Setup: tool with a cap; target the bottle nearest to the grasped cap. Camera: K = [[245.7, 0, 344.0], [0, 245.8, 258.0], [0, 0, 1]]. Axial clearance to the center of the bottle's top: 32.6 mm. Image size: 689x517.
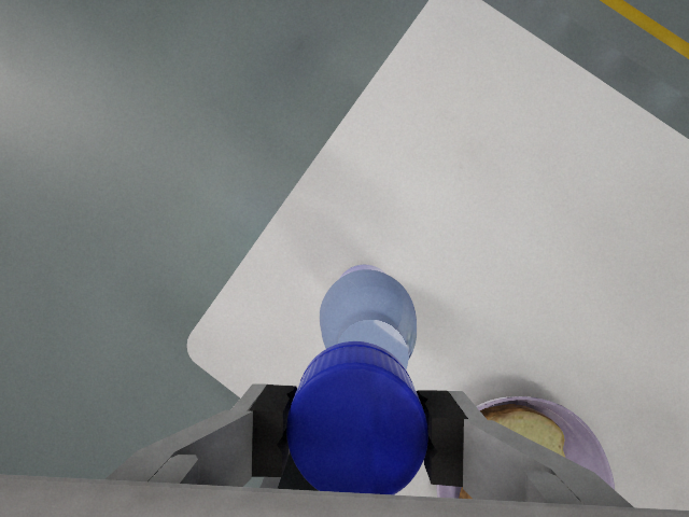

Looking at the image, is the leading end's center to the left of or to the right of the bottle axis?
Left
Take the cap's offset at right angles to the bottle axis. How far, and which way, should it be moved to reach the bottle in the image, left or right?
7.7 mm right
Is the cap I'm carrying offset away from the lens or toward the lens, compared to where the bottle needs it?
It's offset away from the lens.
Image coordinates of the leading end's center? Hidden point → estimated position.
(355, 398)
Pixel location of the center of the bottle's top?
(372, 355)
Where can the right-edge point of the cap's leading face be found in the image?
(414, 396)
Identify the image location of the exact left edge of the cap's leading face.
(298, 401)
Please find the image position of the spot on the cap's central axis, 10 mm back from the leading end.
(355, 416)
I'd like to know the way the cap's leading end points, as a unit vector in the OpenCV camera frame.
[0.05, 0.01, 1.00]
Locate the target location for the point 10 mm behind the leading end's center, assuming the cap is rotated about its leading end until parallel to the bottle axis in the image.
(355, 417)
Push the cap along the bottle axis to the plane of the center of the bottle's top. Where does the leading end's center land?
(356, 359)
